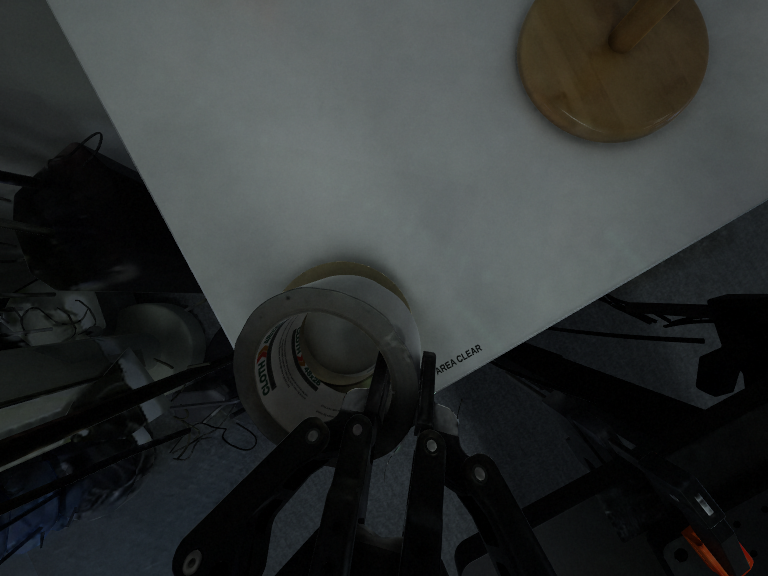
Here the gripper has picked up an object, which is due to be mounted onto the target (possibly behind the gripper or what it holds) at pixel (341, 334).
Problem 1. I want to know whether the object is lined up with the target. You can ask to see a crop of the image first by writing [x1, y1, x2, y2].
[170, 220, 480, 530]
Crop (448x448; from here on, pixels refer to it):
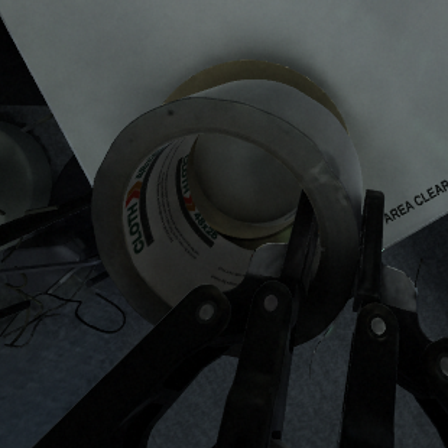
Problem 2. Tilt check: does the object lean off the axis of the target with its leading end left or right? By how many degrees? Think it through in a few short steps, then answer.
Leading end at (258,181)
50 mm back along its center line: (215,237)
If it were straight, that would be at (237,208)
The difference has a component of 22.1 px left
At about 2.8 px/mm, that's 22.1 / 2.8 = 7.9 mm
Its rear end leans asin(7.9 / 50) = 9° that way, so its leading end points right
So: 9° right
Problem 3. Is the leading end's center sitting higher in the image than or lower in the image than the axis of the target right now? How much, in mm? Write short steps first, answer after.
Leading end at (258,181), target at (247,165)
Gap along the axis ≈ 16.2 mm
Pushed straight on, it lands at (263,175)
Its miss has a component of 9.3 px down in the image
Scale that way ≈ 1.85 px/mm
Offset = 9.3 / 1.85 = 5.0 mm
So: 5.0 mm lower
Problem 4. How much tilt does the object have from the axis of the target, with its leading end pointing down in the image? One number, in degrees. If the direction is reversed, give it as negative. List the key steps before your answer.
Leading end at (258,181)
50 mm back along its center line: (215,237)
If it were straight, that would be at (237,208)
The difference has a component of 30.3 px down in the image
At about 2.85 px/mm, that's 30.3 / 2.85 = 10.6 mm
Its rear end leans asin(10.6 / 50) = 12° that way, so its leading end points up in the image
So: -12
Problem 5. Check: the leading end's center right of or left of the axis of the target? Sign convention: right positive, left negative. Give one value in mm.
+8.4
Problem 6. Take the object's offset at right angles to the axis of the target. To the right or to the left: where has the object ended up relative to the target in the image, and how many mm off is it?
To the right, 8.4 mm
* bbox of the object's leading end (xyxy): [164, 79, 361, 273]
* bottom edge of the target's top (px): (246,275)
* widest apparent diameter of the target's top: 216 px
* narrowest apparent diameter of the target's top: 212 px
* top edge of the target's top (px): (248,58)
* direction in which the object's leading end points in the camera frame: [0.16, -0.17, 0.97]
